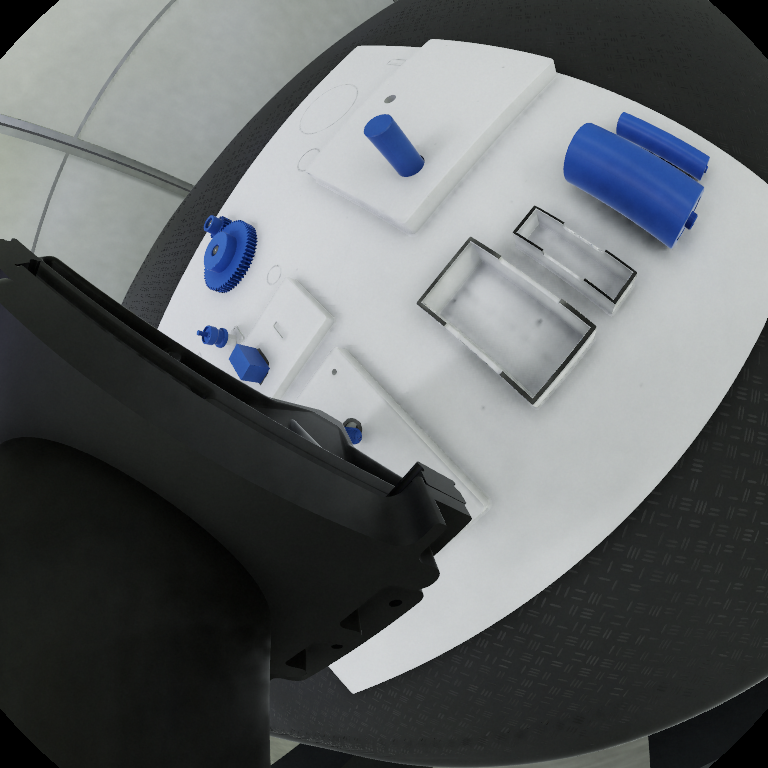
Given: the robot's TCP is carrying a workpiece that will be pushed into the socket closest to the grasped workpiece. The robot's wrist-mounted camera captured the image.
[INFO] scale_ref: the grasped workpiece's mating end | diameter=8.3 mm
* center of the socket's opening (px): (351, 430)
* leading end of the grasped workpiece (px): (354, 436)
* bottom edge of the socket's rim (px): (351, 439)
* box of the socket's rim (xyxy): [344, 421, 358, 439]
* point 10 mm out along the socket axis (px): (339, 431)
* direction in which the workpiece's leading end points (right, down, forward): [0.47, 0.15, 0.87]
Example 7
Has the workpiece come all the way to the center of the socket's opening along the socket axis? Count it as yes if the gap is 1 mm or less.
no
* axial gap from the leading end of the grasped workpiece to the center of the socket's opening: 3.1 mm
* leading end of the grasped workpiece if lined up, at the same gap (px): (347, 430)
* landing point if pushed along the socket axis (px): (358, 435)
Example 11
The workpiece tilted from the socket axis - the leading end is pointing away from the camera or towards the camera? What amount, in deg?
away, 1 deg
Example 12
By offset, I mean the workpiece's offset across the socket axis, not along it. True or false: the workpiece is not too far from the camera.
True
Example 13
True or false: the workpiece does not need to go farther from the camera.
False
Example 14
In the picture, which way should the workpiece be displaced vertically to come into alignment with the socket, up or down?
Up
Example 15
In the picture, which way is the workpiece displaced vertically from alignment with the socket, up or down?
Down
